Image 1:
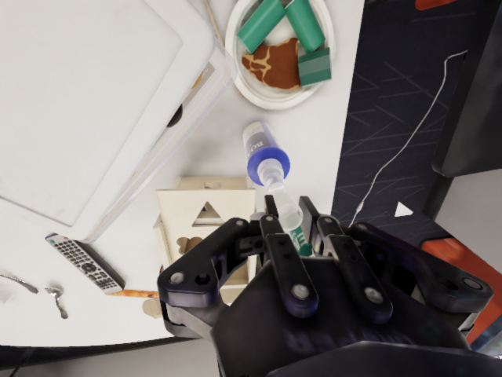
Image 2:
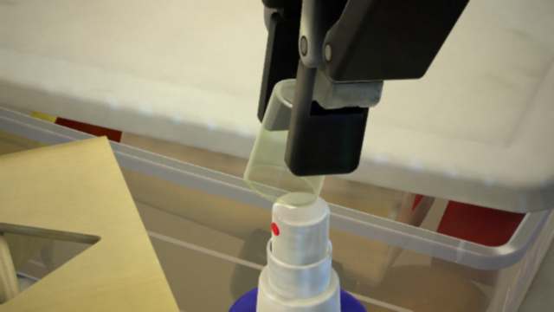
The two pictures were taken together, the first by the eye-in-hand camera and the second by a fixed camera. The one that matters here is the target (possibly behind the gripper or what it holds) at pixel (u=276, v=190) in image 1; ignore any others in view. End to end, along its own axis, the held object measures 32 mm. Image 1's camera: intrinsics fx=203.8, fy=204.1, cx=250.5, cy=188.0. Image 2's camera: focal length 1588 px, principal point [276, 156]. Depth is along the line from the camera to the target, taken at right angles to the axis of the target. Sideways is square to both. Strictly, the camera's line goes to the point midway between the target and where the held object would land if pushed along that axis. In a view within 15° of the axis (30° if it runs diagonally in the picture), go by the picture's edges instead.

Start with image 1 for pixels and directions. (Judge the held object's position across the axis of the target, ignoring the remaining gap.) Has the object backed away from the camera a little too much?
Yes
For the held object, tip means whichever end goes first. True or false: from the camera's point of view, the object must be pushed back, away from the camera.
False
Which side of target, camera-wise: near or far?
Far.
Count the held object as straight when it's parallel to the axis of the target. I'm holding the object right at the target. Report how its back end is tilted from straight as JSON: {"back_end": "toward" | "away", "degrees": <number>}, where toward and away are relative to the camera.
{"back_end": "toward", "degrees": 18.4}
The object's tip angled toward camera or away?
away
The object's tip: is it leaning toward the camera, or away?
away
